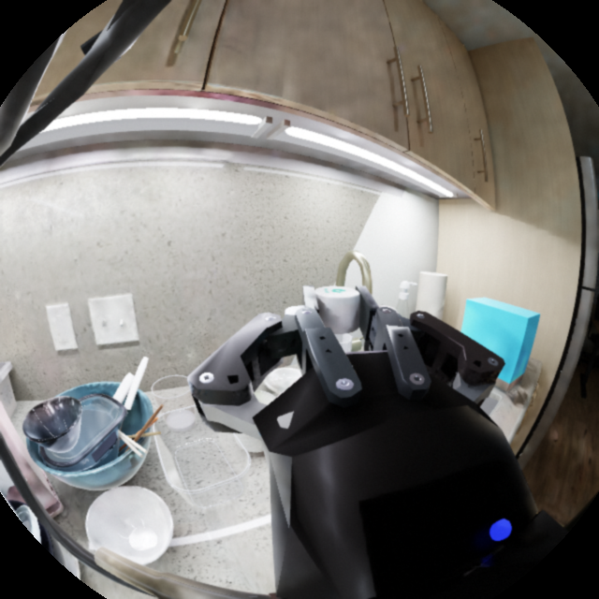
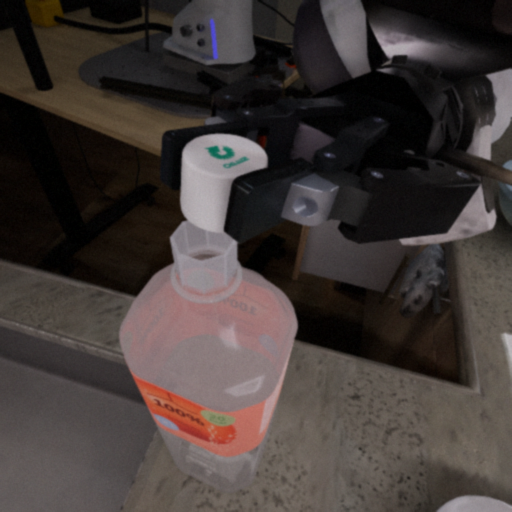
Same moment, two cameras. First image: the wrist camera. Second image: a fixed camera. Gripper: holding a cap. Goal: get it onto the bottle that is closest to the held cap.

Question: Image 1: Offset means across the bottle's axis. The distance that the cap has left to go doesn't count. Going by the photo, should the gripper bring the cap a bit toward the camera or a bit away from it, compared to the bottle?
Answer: A bit away from the camera, 9.5 mm.
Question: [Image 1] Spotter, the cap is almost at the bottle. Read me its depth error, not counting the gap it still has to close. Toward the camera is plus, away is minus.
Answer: +9.5 mm
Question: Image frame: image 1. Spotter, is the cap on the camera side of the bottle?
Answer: Yes
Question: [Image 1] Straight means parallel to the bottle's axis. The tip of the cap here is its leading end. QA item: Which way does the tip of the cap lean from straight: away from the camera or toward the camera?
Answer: The tip leans 4.0° away from the camera.
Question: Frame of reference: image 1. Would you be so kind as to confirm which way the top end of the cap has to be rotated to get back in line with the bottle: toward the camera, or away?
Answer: Away
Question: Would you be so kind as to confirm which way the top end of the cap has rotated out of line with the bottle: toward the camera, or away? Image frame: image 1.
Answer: Toward
